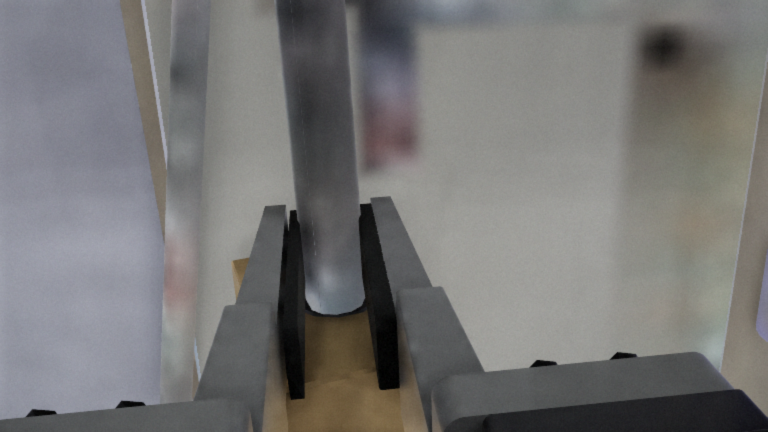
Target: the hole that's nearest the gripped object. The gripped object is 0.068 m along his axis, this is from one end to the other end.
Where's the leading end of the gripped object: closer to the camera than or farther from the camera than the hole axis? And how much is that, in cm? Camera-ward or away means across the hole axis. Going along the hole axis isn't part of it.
0.37 cm closer

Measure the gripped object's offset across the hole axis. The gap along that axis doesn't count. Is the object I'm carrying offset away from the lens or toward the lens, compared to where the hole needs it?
It's offset toward the lens.

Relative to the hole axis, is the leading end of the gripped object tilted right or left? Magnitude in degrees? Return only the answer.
0 deg

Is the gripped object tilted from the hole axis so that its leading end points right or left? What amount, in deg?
0 deg

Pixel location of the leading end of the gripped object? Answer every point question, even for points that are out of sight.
[336, 303]

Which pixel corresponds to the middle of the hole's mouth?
[337, 295]

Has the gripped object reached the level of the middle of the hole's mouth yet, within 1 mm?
yes

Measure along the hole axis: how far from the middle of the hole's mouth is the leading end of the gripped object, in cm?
0.02 cm

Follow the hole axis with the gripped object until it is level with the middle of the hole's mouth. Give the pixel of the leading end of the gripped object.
[336, 304]

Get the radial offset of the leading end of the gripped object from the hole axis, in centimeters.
0.37
